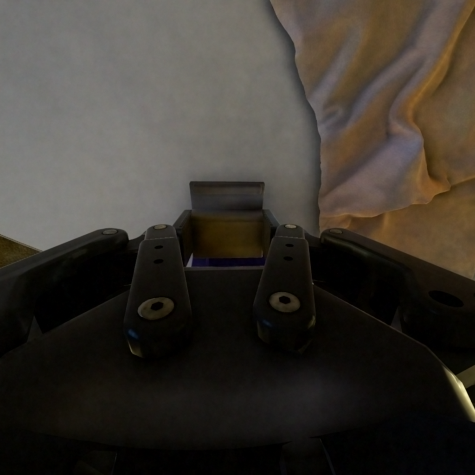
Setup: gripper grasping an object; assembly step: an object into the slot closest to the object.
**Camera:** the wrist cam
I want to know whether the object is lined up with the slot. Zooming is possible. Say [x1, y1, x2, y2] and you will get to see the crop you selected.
[140, 110, 300, 270]
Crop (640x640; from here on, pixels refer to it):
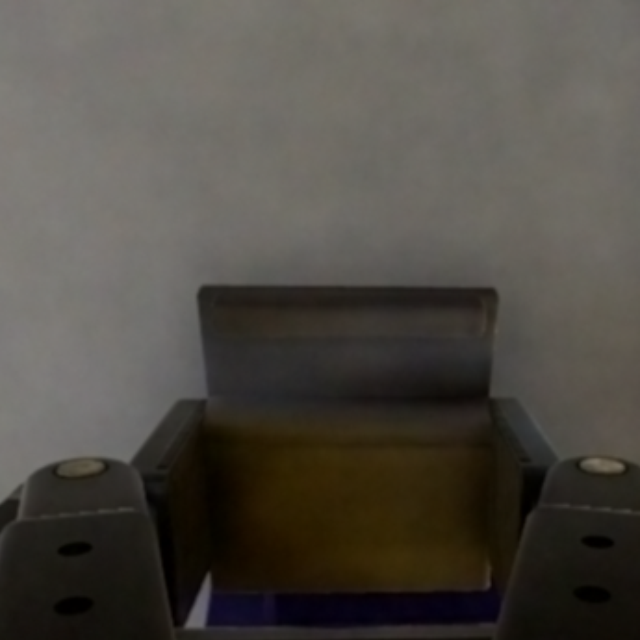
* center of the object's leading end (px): (350, 556)
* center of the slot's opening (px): (393, 577)
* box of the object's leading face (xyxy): [210, 520, 489, 597]
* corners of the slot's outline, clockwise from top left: (268, 539), (511, 534), (531, 619), (261, 625)
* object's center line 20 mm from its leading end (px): (350, 452)
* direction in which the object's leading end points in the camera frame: [-0.03, 0.81, 0.58]
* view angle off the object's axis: 51°
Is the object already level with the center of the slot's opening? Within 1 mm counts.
no
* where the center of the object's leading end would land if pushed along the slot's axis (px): (350, 585)
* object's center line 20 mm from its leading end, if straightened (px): (348, 459)
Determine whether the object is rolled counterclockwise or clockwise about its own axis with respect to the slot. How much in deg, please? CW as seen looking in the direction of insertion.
0°
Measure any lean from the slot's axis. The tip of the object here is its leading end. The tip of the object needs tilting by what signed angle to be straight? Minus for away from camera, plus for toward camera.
-5°
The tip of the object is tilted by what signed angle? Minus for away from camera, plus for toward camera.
+5°
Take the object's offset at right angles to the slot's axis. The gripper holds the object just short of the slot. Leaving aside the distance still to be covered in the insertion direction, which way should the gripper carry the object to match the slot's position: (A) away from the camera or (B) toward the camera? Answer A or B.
A
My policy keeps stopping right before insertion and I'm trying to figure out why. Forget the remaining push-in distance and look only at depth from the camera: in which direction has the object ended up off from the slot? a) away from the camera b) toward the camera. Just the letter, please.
b
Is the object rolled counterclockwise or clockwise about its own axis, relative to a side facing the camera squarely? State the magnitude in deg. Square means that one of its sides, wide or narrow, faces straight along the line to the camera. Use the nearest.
counterclockwise, 1°
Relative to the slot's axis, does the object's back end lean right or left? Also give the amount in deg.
right, 1°
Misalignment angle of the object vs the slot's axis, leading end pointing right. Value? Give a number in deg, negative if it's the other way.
-1
